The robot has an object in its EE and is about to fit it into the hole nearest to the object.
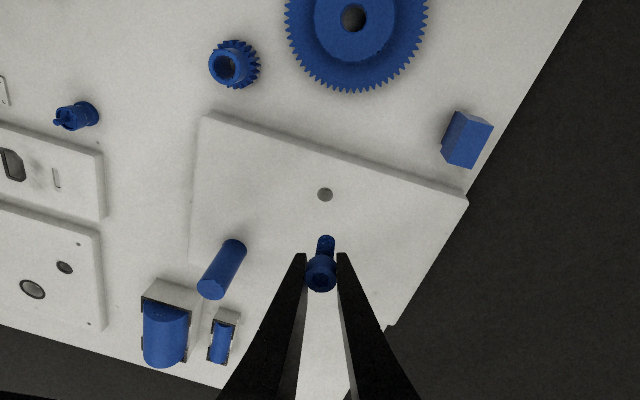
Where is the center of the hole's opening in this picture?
(325, 194)

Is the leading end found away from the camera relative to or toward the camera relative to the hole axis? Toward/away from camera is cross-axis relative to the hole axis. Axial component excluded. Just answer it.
Away

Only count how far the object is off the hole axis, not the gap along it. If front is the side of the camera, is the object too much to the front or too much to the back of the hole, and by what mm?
Too much to the back, 5.2 mm.

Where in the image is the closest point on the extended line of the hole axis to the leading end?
(316, 229)

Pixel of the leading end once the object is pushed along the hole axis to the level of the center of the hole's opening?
(333, 204)

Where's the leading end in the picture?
(326, 241)

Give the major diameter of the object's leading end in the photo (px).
17

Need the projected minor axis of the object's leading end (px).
15

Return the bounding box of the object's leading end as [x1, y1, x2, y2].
[317, 233, 335, 248]

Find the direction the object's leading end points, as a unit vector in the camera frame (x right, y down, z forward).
[0.10, -0.39, 0.92]

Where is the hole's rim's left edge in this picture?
(317, 193)

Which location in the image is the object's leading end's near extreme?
(328, 233)

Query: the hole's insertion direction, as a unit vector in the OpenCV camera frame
[0.12, -0.47, 0.87]

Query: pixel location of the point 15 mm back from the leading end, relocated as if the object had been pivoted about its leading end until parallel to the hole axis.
(322, 262)

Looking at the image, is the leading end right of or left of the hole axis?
Right

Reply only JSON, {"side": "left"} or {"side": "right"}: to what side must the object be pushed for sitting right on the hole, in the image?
{"side": "left"}

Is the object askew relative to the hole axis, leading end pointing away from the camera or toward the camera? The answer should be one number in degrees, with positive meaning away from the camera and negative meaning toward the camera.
+5.3

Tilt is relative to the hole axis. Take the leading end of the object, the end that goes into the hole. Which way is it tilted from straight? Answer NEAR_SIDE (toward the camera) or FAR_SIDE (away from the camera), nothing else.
FAR_SIDE

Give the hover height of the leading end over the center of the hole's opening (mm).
35.7

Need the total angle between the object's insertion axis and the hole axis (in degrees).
5.3
